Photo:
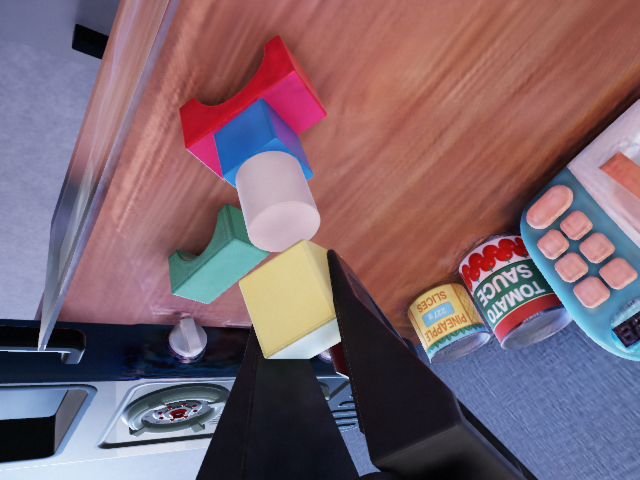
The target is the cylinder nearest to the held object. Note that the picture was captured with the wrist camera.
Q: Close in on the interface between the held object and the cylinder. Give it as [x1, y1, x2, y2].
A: [190, 170, 400, 380]
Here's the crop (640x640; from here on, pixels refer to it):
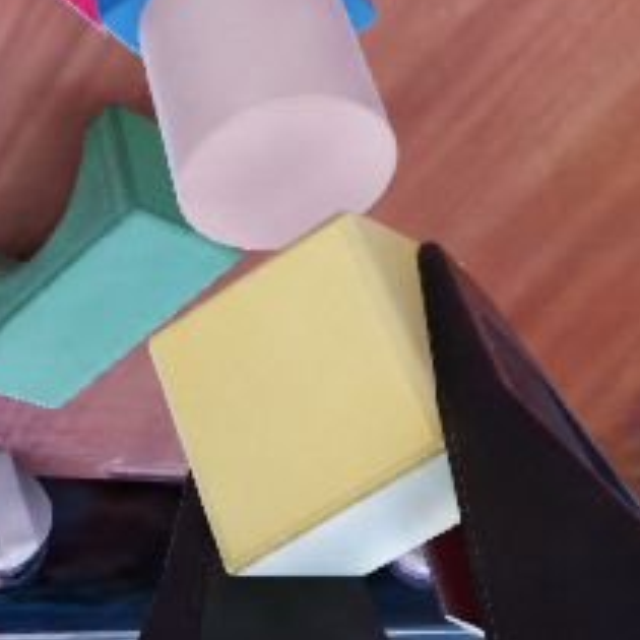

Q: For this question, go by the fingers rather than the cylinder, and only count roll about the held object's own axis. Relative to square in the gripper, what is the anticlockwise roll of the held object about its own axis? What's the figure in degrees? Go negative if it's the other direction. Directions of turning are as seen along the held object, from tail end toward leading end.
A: -1

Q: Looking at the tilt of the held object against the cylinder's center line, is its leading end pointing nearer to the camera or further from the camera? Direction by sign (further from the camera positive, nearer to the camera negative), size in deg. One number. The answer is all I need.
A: -11

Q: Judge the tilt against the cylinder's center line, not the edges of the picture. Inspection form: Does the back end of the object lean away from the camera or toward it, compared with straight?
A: The back end leans 11° away from the camera.

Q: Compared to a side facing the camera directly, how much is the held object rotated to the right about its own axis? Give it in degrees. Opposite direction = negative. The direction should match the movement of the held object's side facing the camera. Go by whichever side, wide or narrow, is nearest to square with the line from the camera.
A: -23

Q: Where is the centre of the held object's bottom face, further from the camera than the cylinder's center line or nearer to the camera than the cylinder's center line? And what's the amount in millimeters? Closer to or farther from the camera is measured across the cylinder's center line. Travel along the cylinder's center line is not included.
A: nearer, 1.9 mm

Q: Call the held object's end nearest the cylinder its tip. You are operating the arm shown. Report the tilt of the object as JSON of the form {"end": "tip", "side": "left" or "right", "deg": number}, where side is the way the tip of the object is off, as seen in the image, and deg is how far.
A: {"end": "tip", "side": "left", "deg": 5}

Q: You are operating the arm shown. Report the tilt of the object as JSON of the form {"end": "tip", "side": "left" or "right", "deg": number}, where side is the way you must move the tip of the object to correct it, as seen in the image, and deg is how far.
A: {"end": "tip", "side": "right", "deg": 5}
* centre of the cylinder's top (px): [290, 178]
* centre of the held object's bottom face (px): [312, 297]
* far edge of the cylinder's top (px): [309, 243]
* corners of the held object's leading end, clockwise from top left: [139, 338], [345, 202], [466, 259], [284, 373]
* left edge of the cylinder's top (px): [180, 212]
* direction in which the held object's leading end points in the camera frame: [-0.39, -0.82, 0.42]
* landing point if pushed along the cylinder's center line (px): [274, 173]
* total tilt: 13°
